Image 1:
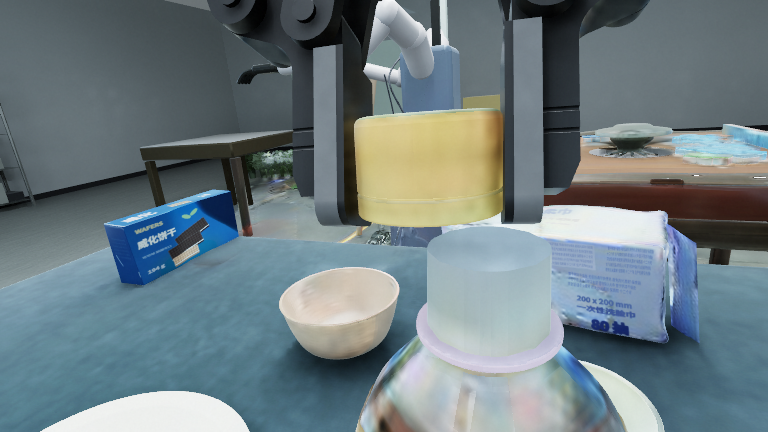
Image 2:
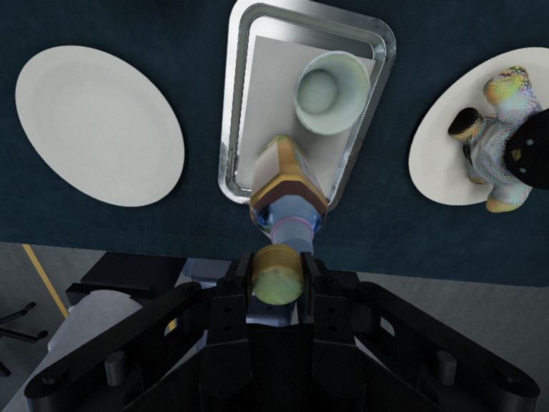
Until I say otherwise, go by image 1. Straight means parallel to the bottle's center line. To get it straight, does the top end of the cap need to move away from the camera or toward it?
Toward

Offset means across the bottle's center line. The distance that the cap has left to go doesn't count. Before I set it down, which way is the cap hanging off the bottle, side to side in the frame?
Left
